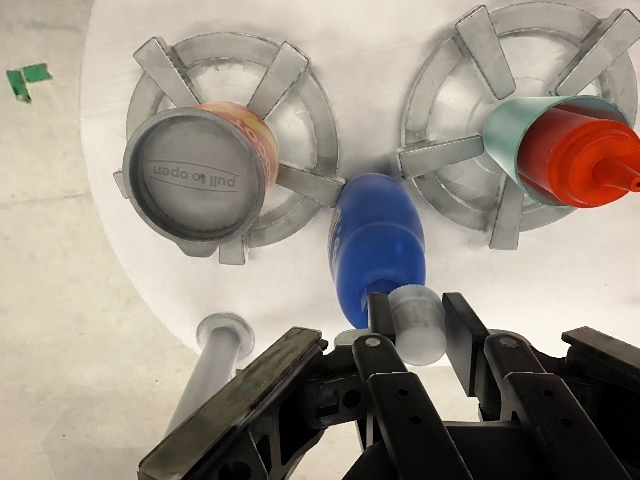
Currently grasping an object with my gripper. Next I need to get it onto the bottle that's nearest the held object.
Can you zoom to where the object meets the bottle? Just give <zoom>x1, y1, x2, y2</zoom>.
<zoom>340, 230, 500, 390</zoom>
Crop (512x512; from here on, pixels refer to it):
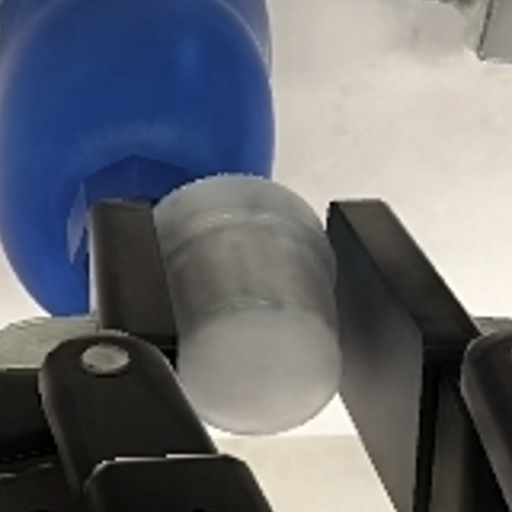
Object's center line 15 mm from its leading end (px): (247, 327)
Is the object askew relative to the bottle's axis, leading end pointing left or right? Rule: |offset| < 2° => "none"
none
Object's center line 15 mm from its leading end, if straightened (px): (248, 326)
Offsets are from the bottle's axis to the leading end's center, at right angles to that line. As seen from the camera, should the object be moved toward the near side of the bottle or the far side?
far
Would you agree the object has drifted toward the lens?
Yes
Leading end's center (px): (228, 258)
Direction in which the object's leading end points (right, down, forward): [0.05, -0.38, 0.92]
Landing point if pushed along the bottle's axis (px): (223, 237)
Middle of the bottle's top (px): (145, 260)
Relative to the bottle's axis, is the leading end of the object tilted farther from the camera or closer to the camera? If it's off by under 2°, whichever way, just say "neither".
neither
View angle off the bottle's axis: 32°
